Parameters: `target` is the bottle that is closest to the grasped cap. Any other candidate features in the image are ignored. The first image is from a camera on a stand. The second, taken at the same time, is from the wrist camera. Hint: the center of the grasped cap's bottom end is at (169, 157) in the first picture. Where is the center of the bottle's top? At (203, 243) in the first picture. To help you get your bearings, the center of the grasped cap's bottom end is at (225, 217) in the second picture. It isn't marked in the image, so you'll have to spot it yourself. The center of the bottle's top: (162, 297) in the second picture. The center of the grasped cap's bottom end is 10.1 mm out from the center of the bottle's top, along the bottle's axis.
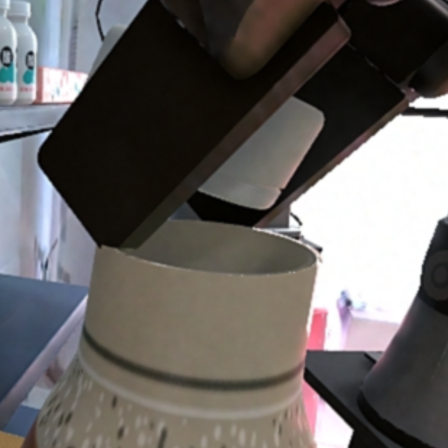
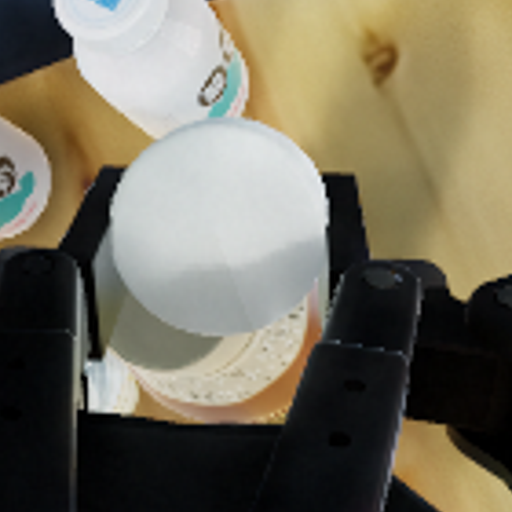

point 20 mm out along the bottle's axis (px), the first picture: (227, 100)
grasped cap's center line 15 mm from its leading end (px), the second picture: (216, 233)
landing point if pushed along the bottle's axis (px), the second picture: (237, 225)
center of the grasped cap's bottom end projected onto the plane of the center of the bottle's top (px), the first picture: (162, 213)
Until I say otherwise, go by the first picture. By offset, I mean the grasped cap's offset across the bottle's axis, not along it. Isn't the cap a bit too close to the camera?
No
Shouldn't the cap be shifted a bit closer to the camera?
Yes
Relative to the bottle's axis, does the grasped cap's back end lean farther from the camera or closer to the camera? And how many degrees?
closer, 1 degree
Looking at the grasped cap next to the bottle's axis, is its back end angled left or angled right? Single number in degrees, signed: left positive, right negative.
-21
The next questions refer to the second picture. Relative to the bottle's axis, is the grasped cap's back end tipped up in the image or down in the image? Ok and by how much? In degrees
down, 16 degrees
